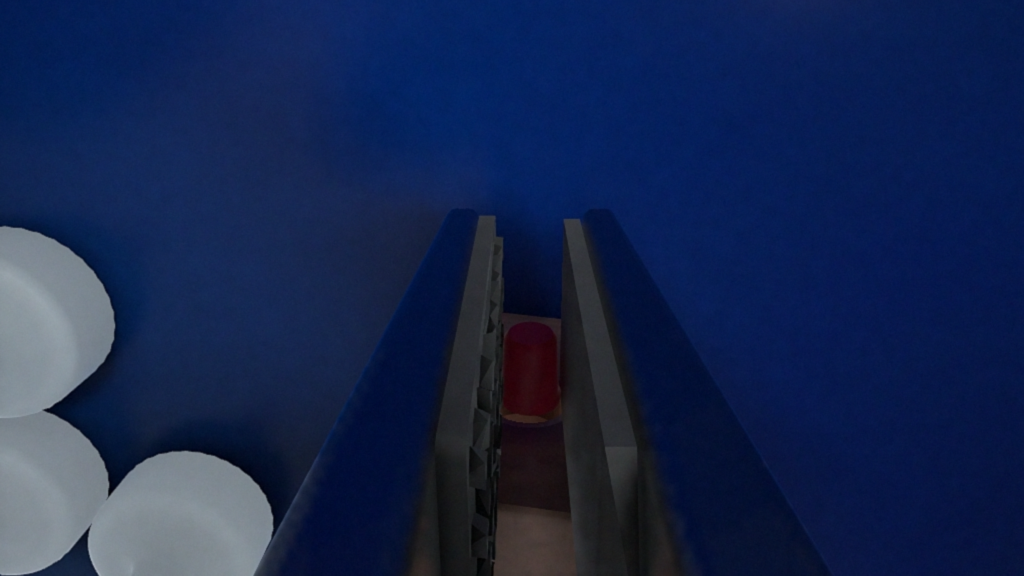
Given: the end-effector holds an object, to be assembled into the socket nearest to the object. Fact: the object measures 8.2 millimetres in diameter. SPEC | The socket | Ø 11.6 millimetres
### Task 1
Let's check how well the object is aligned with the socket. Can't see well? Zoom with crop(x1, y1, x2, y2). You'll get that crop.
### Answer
crop(390, 326, 640, 576)
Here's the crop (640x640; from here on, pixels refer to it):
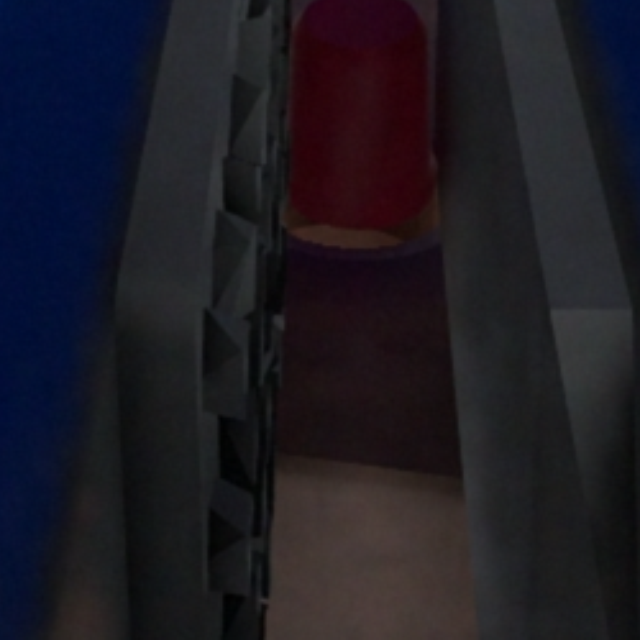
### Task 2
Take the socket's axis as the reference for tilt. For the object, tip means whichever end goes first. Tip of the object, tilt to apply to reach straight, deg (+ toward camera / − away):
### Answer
5°
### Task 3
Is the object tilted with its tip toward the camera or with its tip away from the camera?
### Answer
It's tilted 5° with its tip away from the camera.
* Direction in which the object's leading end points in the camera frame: [0.00, 0.89, 0.45]
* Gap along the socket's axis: 5 mm
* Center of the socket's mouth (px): (348, 191)
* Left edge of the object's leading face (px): (279, 179)
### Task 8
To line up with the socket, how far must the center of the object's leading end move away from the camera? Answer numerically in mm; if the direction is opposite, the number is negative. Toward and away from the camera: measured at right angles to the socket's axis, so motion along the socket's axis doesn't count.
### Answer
8
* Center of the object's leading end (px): (358, 182)
